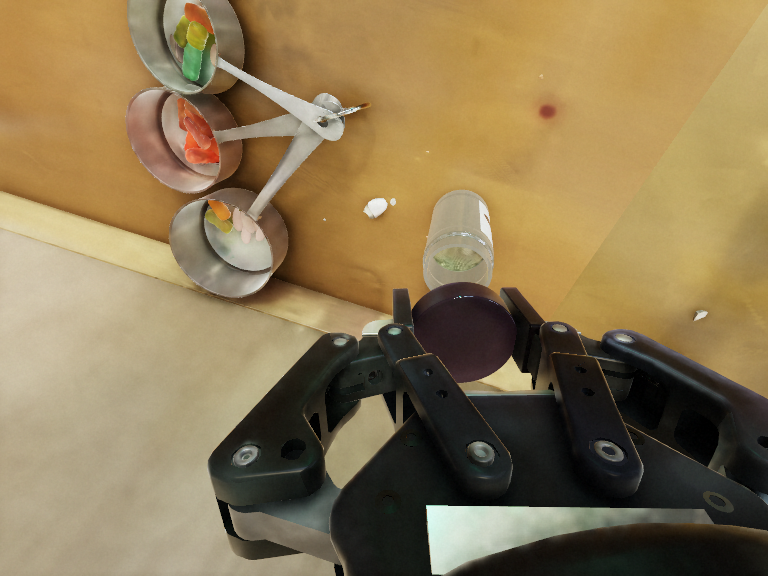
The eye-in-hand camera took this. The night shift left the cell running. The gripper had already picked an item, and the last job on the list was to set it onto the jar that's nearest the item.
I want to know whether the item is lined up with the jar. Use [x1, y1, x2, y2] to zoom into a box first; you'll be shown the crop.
[370, 180, 620, 430]
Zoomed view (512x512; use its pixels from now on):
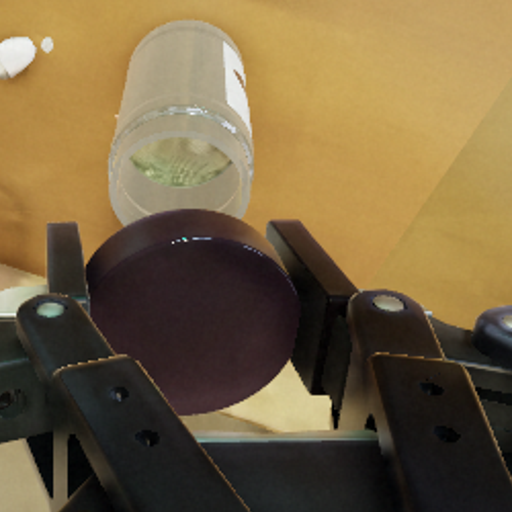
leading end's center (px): [179, 299]
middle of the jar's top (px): [178, 192]
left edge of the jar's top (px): [108, 190]
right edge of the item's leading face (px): [284, 295]
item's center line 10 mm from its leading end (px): [188, 328]
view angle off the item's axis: 36 deg
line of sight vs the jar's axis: 31 deg
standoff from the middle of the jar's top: 54.1 mm
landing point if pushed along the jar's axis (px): [184, 173]
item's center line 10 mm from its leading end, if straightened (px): [178, 331]
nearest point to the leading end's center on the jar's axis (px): [171, 321]

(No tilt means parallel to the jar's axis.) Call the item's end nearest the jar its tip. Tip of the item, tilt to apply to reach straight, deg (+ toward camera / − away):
5°

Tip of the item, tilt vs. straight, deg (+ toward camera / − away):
-5°

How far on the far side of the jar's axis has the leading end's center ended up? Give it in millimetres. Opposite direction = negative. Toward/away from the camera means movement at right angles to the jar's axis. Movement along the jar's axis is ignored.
-6.2
